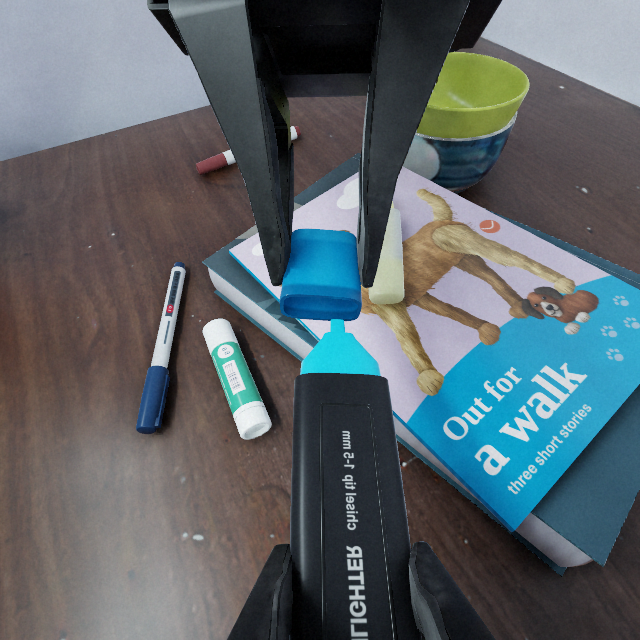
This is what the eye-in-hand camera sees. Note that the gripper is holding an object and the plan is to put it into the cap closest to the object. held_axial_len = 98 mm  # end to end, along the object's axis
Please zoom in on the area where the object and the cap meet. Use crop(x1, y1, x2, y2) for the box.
crop(230, 270, 440, 480)
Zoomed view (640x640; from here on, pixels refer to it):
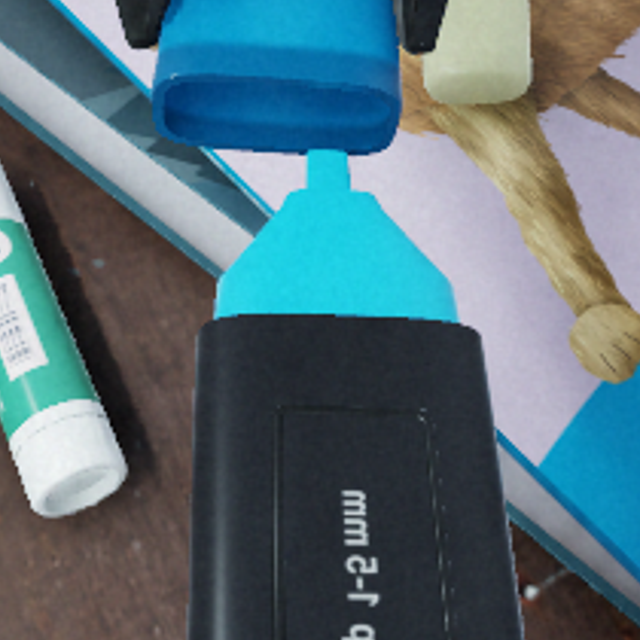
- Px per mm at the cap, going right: 9.2
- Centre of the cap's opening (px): (275, 117)
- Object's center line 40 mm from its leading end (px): (344, 498)
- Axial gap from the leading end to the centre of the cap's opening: 1.9 mm
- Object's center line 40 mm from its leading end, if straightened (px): (320, 514)
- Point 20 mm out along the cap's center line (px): (268, 279)
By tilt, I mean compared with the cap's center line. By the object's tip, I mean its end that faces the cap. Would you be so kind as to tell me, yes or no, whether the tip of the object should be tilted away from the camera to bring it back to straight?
No
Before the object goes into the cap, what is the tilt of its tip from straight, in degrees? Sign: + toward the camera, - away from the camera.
-5°
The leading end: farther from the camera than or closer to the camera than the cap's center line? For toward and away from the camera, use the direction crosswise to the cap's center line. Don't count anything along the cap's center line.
Farther
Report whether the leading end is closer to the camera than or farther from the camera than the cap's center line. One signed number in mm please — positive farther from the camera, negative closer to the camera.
3.5
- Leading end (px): (326, 151)
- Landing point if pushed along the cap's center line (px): (326, 138)
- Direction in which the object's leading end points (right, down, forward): [-0.01, -0.76, 0.65]
